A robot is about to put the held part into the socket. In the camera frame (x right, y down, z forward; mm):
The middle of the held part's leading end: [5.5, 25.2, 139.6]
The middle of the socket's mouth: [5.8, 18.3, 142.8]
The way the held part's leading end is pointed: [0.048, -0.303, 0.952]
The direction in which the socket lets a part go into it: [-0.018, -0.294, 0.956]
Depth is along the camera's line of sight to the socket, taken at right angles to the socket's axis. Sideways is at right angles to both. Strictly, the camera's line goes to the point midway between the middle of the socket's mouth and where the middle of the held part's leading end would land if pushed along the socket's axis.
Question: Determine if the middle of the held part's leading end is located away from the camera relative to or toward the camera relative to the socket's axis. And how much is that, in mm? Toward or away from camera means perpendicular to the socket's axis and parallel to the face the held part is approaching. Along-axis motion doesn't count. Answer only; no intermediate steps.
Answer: away, 5.6 mm

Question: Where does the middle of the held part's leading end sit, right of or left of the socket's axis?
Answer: left

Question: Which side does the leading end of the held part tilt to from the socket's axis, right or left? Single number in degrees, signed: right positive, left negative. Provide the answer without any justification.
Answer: 4
